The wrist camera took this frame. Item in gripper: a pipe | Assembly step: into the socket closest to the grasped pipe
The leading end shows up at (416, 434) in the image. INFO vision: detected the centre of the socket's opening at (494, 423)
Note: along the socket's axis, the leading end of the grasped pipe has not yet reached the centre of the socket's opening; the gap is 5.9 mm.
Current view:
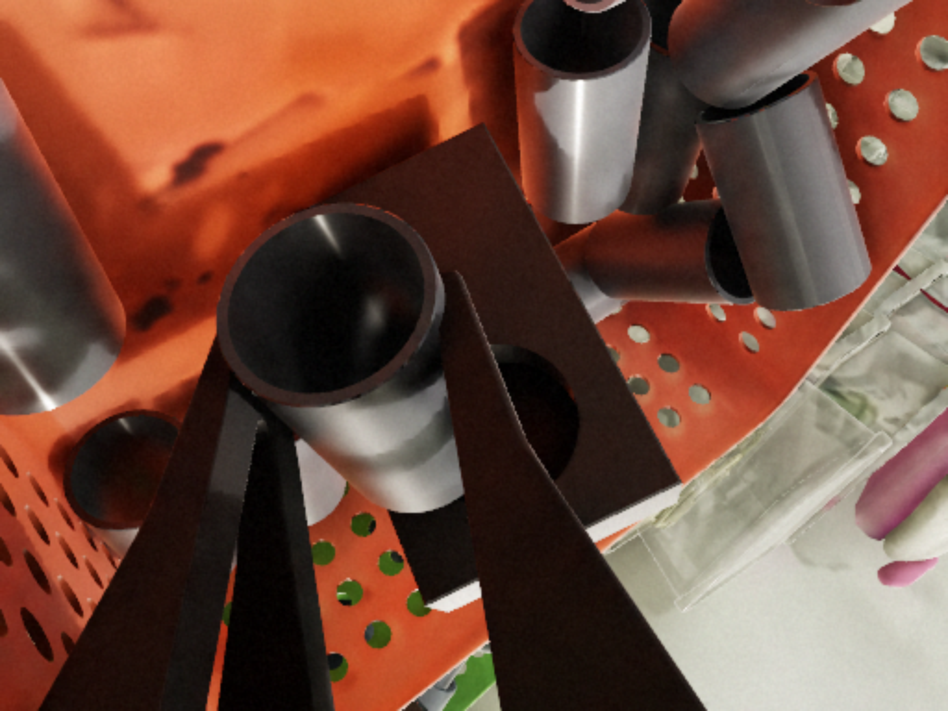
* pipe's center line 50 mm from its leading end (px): (336, 316)
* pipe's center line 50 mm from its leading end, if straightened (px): (327, 344)
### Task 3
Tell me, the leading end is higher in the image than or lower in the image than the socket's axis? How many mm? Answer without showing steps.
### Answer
lower, 3.1 mm
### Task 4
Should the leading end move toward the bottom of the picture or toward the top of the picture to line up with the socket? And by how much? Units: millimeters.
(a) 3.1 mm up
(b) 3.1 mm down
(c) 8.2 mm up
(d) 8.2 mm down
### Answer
a
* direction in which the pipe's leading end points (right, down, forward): [0.16, 0.41, 0.90]
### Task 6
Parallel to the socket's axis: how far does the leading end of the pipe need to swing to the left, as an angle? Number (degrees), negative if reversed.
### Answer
-1
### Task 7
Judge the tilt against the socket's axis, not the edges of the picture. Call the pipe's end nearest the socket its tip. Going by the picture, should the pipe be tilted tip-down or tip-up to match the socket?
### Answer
tip-up
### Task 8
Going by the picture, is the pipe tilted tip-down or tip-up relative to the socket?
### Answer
tip-down
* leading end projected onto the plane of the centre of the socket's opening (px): (423, 441)
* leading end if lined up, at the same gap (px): (489, 415)
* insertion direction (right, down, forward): [0.18, 0.33, 0.93]
